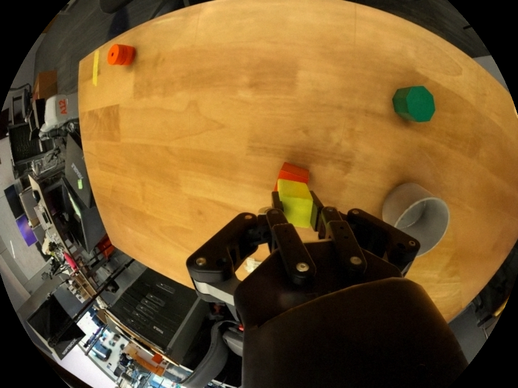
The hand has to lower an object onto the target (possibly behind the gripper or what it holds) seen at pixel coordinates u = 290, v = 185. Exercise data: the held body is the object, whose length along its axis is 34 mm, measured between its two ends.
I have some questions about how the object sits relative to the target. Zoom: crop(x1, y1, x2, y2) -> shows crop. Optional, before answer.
crop(250, 140, 350, 240)
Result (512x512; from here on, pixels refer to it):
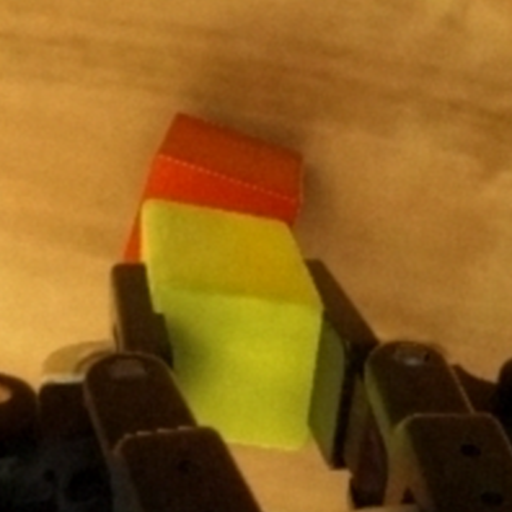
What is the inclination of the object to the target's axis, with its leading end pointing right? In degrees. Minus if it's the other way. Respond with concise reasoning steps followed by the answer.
Leading end at [212, 275]
30 mm back along its center line: [235, 360]
If it were straight, that would be at [192, 352]
The difference has a component of 43.5 px right
At about 6.02 px/mm, that's 43.5 / 6.02 = 7.2 mm
Its rear end leans asin(7.2 / 30) = 14° that way, so its leading end points left
Answer: -14
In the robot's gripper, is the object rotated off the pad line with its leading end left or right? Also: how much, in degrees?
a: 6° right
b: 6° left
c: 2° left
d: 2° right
d
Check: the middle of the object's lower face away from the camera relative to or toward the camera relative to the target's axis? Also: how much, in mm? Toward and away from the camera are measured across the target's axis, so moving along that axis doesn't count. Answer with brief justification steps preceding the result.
Leading end at [212, 275], target at [208, 233]
Gap along the axis ≈ 23.3 mm
Pushed straight on, it lands at [224, 230]
Its miss has a component of 7.6 px toward the camera
Scale that way ≈ 4.27 px/mm
Offset = 7.6 / 4.27 = 1.8 mm
Answer: 1.8 mm toward
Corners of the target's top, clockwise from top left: [155, 149], [303, 201], [258, 313], [119, 264]
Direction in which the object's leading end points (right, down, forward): [0.02, -0.47, 0.88]
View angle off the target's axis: 24°
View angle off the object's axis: 29°
